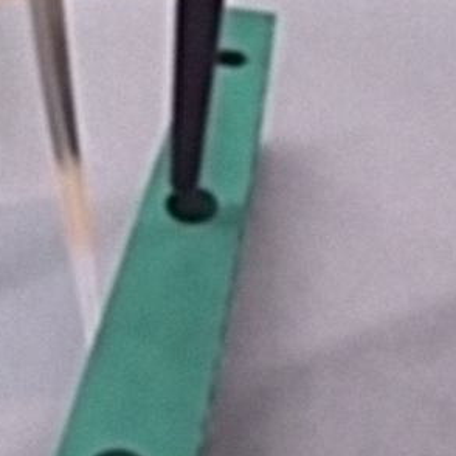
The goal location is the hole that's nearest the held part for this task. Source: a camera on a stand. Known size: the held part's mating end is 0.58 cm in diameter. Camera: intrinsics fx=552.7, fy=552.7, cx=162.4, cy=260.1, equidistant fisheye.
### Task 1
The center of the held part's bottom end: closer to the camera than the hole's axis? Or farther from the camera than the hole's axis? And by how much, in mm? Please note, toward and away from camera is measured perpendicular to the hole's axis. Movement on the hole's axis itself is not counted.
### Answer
2.3 mm closer

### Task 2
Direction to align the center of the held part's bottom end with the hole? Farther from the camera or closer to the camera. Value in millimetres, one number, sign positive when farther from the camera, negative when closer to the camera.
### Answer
2.3

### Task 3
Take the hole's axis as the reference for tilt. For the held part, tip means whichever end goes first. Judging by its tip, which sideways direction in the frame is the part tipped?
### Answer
Left

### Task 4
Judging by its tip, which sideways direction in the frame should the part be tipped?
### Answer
Right

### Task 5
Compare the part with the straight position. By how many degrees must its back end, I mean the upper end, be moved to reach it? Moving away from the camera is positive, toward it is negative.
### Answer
-6°

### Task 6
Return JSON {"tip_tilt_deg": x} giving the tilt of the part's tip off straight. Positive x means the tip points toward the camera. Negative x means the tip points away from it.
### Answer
{"tip_tilt_deg": 6}

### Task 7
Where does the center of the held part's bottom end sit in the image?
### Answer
(183, 191)

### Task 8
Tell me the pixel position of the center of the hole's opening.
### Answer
(191, 204)

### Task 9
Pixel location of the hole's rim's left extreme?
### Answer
(164, 203)

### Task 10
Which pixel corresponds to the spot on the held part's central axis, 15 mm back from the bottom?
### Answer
(191, 99)

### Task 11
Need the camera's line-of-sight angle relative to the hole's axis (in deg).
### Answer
43

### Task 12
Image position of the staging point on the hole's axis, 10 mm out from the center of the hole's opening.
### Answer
(194, 154)

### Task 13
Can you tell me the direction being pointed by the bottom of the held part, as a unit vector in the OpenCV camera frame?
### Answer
[-0.05, 0.68, 0.73]

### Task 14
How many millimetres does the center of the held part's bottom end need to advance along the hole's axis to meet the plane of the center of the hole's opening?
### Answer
5.0 mm

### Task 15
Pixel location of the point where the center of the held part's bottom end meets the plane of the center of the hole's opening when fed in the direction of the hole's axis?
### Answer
(182, 215)

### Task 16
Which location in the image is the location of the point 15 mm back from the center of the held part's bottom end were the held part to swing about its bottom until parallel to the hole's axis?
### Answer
(185, 105)
